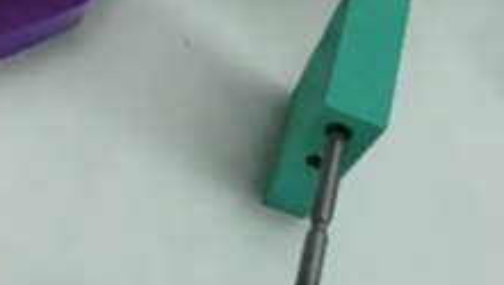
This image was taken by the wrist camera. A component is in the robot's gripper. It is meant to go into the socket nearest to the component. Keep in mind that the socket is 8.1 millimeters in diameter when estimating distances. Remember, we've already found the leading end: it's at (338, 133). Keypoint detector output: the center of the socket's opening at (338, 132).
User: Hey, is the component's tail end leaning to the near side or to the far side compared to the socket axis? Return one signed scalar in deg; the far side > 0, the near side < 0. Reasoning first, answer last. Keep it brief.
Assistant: Leading end at (338, 133)
30 mm back along its center line: (316, 238)
If it were straight, that would be at (315, 233)
The difference has a component of 5.9 px to the far side
At about 1.59 px/mm, that's 5.9 / 1.59 = 3.7 mm
Its tail end leans asin(3.7 / 30) = 7° that way, so its leading end points to the near side
=> 7
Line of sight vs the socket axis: 55°
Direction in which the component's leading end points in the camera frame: [0.20, -0.94, 0.28]

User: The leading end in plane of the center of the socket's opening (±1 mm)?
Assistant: Yes
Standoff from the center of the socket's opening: 1.0 mm
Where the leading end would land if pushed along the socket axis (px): (338, 131)
